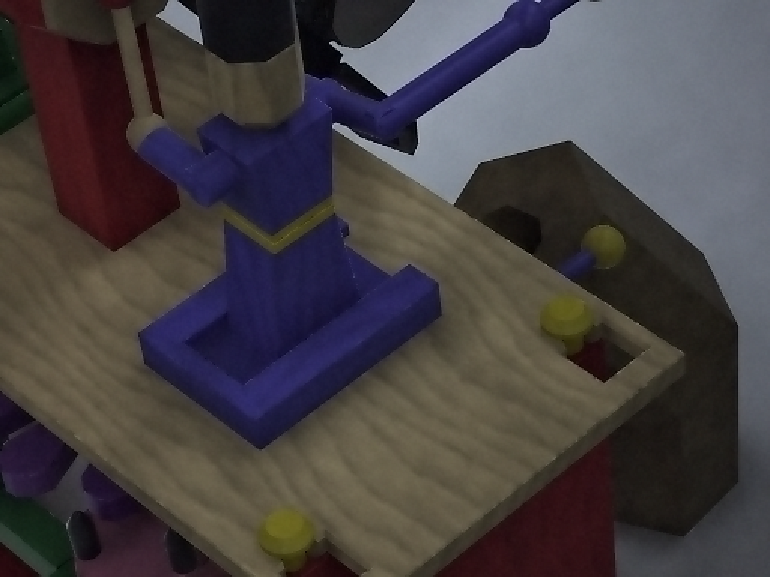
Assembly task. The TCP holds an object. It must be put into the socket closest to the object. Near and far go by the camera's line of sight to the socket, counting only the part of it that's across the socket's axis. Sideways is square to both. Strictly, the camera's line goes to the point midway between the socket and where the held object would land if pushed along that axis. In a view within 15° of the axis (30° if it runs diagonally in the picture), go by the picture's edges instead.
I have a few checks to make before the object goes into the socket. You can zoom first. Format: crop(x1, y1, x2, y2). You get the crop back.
crop(230, 0, 620, 390)
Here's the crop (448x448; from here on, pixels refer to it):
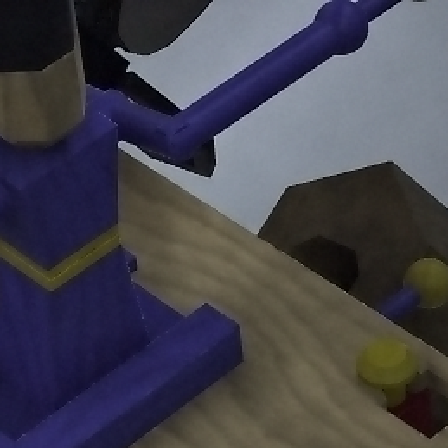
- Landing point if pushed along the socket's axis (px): [307, 246]
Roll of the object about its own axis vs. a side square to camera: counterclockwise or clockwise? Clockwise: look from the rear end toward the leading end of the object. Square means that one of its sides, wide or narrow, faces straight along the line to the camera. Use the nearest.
Counterclockwise
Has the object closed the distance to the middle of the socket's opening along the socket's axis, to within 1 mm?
No
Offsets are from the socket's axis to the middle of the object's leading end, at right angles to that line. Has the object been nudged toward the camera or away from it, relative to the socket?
Away from it
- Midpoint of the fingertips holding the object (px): [105, 44]
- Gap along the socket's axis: 26.4 mm
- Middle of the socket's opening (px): [320, 268]
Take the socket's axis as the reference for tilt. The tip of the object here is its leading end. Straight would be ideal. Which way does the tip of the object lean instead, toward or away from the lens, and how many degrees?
Toward the lens, 9°
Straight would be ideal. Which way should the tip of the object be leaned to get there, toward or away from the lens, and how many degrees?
Away from the lens, 9°
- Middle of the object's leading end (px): [212, 171]
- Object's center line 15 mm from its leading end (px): [149, 121]
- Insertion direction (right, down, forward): [0.62, 0.45, 0.64]
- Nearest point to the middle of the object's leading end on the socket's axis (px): [225, 192]
